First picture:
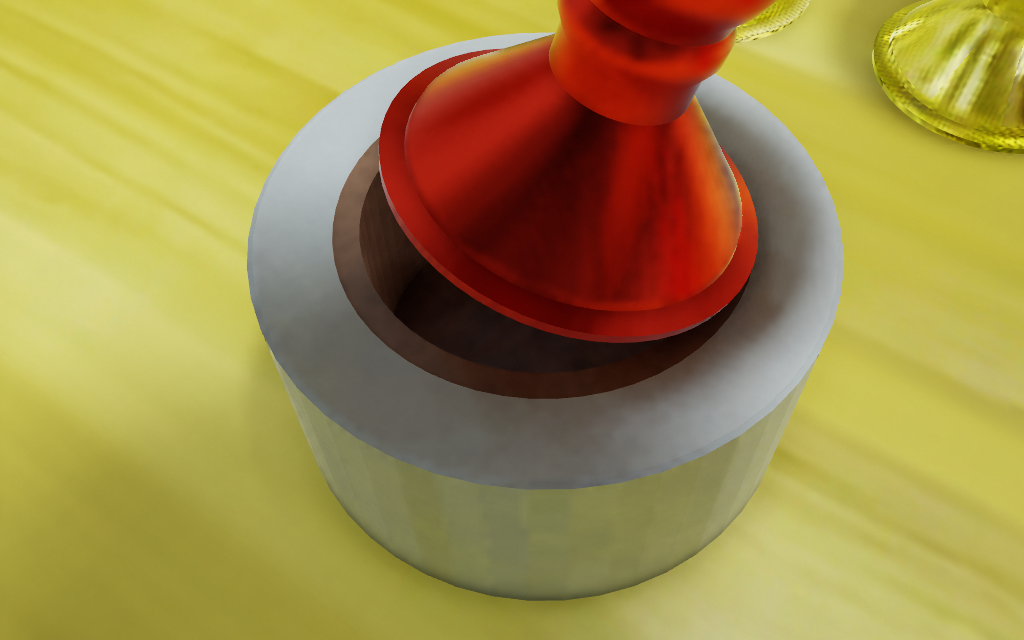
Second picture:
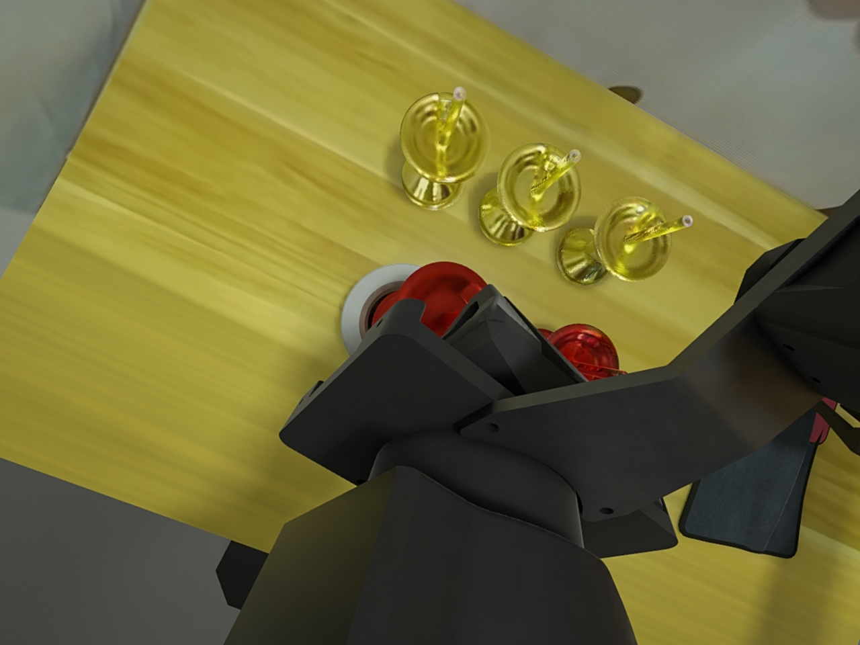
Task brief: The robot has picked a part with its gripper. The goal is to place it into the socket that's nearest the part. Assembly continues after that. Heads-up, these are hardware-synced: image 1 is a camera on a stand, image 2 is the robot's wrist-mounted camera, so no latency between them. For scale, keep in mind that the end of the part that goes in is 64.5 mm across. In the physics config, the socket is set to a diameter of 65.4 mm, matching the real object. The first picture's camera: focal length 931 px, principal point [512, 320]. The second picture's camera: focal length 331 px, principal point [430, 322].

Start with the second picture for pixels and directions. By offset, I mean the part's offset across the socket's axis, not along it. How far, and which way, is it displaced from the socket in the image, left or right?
5 mm right
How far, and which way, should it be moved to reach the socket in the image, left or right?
5 mm left
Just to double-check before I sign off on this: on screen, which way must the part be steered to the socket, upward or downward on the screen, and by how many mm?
Upward, 3 mm
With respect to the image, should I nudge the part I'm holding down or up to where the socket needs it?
up
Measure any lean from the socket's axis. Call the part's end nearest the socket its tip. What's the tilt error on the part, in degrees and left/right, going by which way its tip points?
15.7° left
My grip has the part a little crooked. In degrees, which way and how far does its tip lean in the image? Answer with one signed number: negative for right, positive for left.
15.7°
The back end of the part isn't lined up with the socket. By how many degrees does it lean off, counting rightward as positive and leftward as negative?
+15.7°
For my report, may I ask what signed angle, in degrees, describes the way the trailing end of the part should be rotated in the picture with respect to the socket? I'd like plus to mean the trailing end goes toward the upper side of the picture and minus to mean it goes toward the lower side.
-4.9°
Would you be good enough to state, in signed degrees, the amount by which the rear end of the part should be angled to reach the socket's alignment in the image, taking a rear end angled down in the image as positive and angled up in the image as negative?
+4.9°
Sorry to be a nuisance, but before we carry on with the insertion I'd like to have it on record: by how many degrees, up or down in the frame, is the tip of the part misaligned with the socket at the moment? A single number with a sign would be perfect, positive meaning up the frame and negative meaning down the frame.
-4.9°
